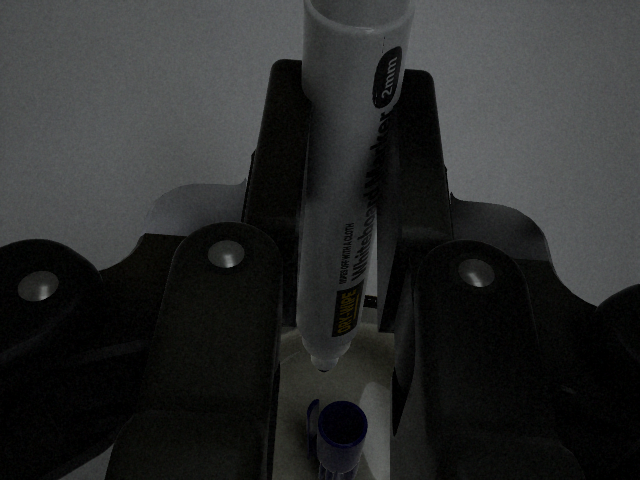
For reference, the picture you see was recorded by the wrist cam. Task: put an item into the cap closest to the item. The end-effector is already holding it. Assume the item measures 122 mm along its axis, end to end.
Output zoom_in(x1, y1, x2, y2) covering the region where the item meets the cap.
zoom_in(250, 300, 420, 470)
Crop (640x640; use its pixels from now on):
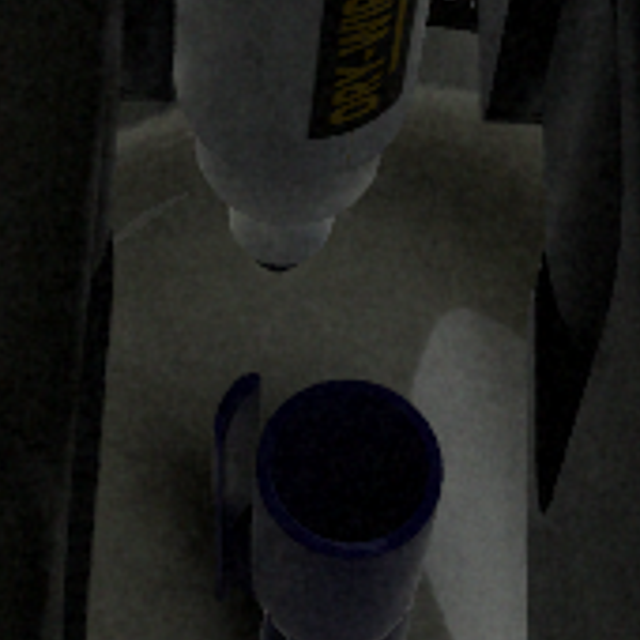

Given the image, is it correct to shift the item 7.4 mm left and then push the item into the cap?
Not yet. That move goes the wrong way. Swing the item's tail end 3° away from the camera, pivoting on its leading end. Move the item 7.4 mm right. Then slide it straight in.
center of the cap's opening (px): (349, 465)
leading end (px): (276, 262)
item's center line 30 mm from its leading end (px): (295, 62)
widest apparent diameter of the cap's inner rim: 159 px
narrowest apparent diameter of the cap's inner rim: 149 px
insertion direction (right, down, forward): [-0.03, 0.63, 0.78]
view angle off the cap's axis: 23°
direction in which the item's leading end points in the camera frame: [-0.04, 0.58, 0.81]
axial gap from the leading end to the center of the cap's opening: 33.5 mm
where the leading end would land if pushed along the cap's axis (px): (261, 453)
